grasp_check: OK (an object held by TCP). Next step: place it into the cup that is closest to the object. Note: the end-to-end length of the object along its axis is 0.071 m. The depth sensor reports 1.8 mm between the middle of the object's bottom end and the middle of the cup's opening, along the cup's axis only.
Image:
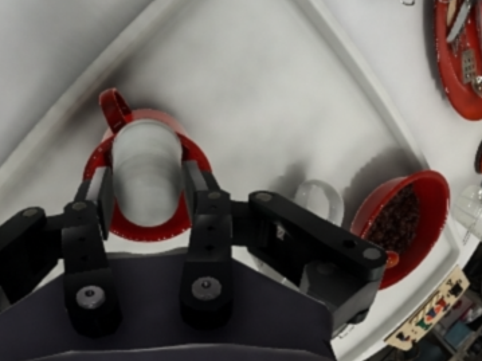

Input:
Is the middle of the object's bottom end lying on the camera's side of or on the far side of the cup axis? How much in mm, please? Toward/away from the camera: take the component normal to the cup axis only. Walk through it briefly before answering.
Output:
Leading end at x=147, y=151, cup at x=148, y=190
Gap along the axis ≈ 1.8 mm
Pushed straight in, it lands at x=146, y=150
Its miss has a component of 39.9 px towards the camera
Scale that way ≈ 1.35 px/mm
Offset = 39.9 / 1.35 = 29.6 mm
=> camera's side, 29.6 mm
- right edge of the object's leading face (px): x=181, y=150
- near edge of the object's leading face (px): x=145, y=118
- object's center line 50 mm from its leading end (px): x=147, y=185
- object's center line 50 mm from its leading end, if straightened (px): x=148, y=184
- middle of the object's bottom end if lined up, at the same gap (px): x=148, y=191
